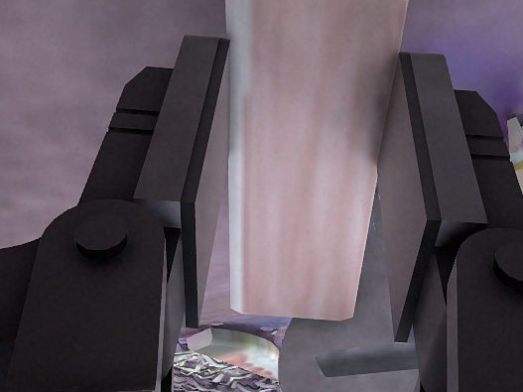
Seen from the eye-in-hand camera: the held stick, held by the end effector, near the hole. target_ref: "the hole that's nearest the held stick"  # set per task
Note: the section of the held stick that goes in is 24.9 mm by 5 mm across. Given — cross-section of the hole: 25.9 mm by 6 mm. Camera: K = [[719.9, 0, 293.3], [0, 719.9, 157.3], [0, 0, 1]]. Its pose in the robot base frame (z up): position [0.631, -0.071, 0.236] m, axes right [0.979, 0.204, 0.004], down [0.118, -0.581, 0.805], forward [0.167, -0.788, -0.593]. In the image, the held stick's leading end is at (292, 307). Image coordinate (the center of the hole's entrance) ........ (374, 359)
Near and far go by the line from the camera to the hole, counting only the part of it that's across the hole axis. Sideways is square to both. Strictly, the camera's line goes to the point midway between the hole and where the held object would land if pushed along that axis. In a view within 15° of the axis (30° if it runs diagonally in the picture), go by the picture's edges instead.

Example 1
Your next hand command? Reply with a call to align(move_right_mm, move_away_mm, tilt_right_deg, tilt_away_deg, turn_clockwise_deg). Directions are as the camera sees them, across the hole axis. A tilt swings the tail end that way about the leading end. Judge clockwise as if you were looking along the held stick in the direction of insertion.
align(11.5, -10.2, -18, -6, -3)

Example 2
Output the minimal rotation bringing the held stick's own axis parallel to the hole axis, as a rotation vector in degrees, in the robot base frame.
[10, 5, 15]

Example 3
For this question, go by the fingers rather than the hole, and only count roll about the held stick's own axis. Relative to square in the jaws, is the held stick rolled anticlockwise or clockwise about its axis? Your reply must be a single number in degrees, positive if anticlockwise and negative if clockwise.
-1

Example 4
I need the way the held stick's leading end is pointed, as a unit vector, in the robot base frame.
[0.15, -0.97, 0.19]

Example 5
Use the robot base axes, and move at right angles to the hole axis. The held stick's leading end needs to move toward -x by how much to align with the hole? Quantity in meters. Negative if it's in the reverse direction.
-0.0130

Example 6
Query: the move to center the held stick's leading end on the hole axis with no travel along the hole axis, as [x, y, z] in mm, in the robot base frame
[13.0, 5.8, 5.7]
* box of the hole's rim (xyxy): [314, 341, 435, 376]
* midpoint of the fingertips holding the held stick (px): (308, 122)
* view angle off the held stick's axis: 36 degrees
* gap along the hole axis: 0.0174 m
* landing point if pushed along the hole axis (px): (308, 339)
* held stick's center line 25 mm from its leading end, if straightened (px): (262, 248)
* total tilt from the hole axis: 19 degrees
